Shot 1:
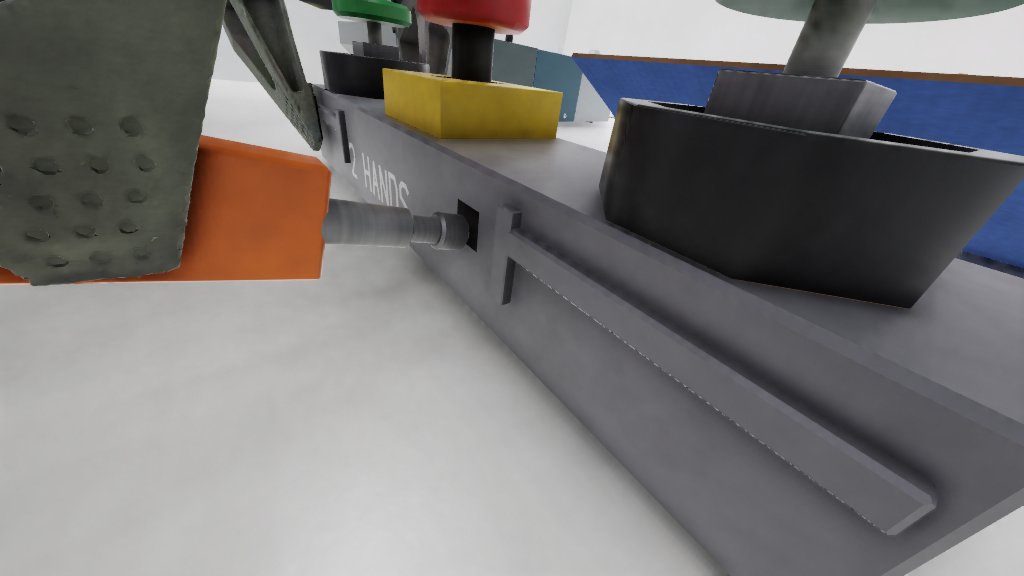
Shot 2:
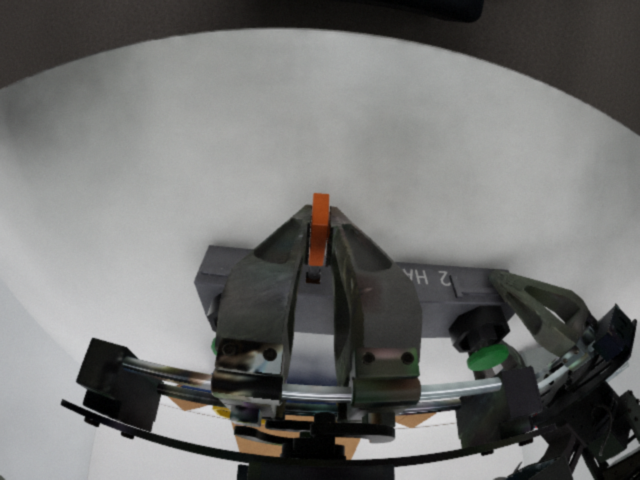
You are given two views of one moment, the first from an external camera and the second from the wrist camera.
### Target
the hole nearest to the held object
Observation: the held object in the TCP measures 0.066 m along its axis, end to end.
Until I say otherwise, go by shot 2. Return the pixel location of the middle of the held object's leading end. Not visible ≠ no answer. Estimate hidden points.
(314, 274)
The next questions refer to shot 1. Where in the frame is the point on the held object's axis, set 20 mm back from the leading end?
(371, 225)
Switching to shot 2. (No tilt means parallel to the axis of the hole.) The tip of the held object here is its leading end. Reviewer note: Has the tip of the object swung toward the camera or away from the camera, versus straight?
The tip has swung 14.1° away from the camera.
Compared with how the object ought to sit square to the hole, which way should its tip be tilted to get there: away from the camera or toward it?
Toward it
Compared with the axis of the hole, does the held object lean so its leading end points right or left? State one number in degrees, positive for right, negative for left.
0.3
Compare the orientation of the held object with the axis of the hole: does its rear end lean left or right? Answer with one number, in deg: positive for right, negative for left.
-0.3
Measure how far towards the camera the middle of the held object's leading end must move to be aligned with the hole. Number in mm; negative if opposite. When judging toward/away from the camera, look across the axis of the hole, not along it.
1.7
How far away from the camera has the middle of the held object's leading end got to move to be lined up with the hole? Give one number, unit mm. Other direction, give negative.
-1.7
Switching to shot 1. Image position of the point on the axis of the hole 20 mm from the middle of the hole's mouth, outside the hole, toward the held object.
(377, 239)
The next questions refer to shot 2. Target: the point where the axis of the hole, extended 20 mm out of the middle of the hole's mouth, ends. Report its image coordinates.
(315, 256)
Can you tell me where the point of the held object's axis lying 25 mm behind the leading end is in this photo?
(316, 254)
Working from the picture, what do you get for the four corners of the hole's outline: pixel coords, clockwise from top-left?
(306, 272), (320, 273), (320, 284), (305, 282)
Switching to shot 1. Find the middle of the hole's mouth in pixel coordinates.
(467, 225)
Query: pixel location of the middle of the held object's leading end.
(460, 232)
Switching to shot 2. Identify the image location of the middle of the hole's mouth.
(313, 278)
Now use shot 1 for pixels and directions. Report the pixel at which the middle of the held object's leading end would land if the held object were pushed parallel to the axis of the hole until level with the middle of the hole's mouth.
(466, 231)
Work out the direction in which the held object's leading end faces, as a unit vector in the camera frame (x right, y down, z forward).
[0.75, -0.03, 0.66]
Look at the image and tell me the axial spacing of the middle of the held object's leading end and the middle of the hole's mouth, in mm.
1.4
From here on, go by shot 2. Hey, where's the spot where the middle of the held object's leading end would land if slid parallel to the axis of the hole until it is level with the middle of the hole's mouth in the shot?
(314, 276)
